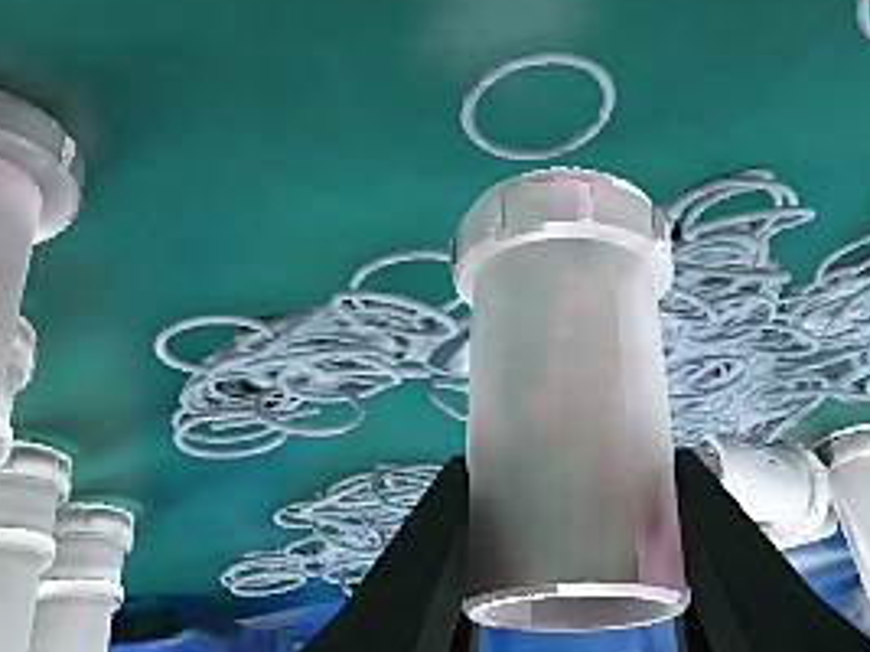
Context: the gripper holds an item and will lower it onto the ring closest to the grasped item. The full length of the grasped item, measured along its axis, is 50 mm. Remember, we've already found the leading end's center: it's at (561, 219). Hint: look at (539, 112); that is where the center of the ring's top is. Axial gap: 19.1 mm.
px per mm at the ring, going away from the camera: 4.2
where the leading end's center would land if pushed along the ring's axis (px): (538, 119)
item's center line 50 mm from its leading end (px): (575, 609)
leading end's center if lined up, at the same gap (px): (563, 212)
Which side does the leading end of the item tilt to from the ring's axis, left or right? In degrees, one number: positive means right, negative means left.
+9
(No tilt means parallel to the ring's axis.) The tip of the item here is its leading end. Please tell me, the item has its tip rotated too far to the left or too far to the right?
Too far to the right.
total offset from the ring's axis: 1.7 mm
